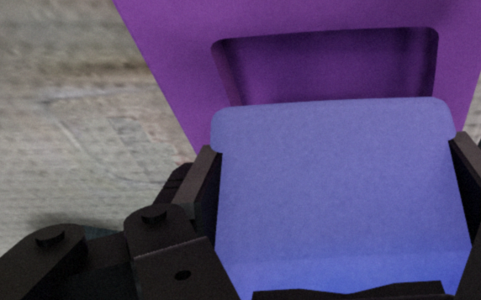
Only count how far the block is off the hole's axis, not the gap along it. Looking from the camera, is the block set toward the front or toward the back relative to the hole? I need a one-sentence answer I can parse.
It is set toward the back.

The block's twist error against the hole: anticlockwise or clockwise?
The twist error is clockwise.
